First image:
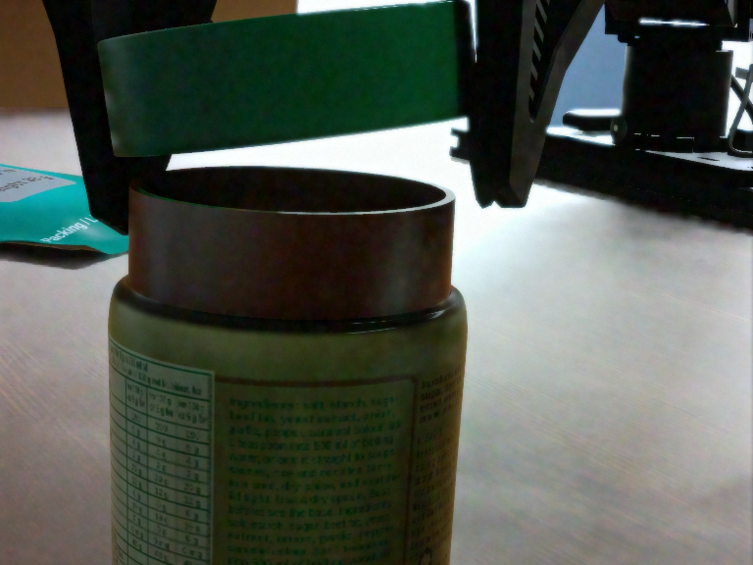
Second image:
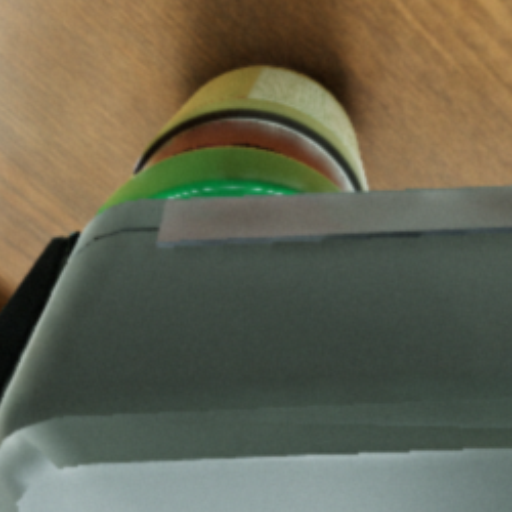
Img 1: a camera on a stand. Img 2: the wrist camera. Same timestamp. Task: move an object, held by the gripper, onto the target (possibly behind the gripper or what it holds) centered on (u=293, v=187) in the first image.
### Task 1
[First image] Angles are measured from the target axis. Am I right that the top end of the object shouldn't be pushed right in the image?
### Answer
No
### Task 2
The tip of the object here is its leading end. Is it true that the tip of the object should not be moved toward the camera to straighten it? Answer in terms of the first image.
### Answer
Yes
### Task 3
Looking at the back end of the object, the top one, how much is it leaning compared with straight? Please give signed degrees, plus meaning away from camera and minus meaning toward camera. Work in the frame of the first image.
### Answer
+4°
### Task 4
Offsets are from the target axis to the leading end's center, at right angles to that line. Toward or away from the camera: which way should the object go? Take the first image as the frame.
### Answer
Toward the camera
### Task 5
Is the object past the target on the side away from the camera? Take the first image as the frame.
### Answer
Yes
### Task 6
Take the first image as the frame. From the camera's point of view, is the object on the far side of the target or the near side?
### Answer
The far side
